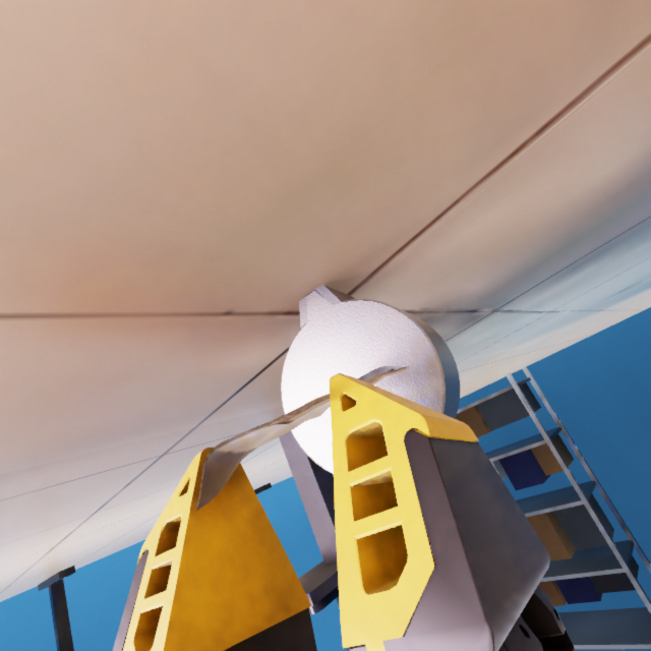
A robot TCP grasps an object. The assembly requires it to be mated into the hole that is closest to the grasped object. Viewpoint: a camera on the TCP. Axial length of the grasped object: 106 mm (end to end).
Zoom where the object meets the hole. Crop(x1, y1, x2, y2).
crop(140, 210, 500, 570)
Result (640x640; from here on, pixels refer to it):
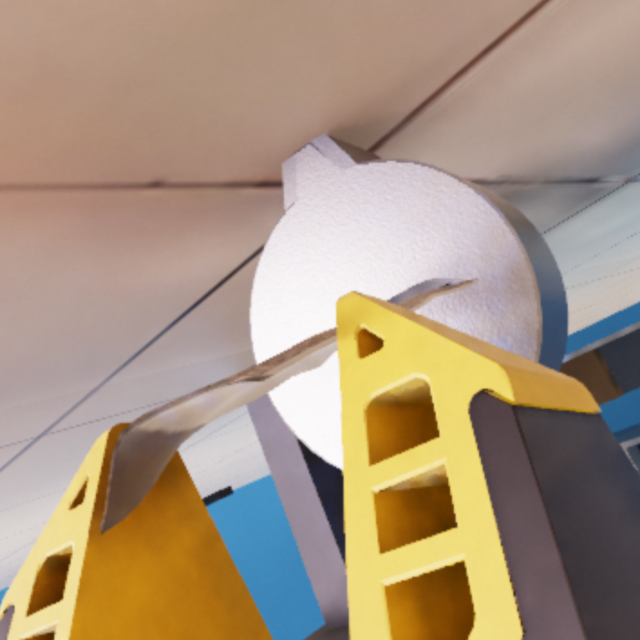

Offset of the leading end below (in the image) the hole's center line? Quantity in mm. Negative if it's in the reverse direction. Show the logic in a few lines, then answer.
Leading end at [393, 318], hole at [378, 315]
Gap along the axis ≈ 8.6 mm
Pushed straight in, it lands at [405, 317]
Its miss has a component of 3.7 px down in the image
Scale that way ≈ 3.38 px/mm
Offset = 3.7 / 3.38 = 1.1 mm
=> +1.1

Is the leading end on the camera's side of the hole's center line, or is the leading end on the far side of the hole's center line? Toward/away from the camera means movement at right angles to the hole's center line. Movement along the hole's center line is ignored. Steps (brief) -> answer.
Leading end at [393, 318], hole at [378, 315]
Gap along the axis ≈ 8.6 mm
Pushed straight in, it lands at [405, 317]
Its miss has a component of 26.8 px towards the camera
Scale that way ≈ 3.05 px/mm
Offset = 26.8 / 3.05 = 8.8 mm
=> Camera's side

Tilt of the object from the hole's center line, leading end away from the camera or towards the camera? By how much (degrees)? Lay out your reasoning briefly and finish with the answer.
Leading end at [393, 318]
50 mm back along its center line: [315, 357]
If it were straight, that would be at [302, 326]
The difference has a component of 9.5 px towards the camera
At about 3.88 px/mm, that's 9.5 / 3.88 = 2.4 mm
Its tail end leans asin(2.4 / 50) = 3° that way, so its leading end points away from the camera
=> 3° away

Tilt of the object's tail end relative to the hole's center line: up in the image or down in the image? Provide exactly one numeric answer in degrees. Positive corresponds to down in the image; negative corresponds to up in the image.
+8

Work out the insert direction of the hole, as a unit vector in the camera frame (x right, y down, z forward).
[0.49, 0.11, 0.87]

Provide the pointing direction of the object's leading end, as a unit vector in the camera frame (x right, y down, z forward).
[0.43, -0.02, 0.90]

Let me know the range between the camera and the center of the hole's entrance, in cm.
20.9 cm

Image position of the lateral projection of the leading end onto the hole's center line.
[365, 316]
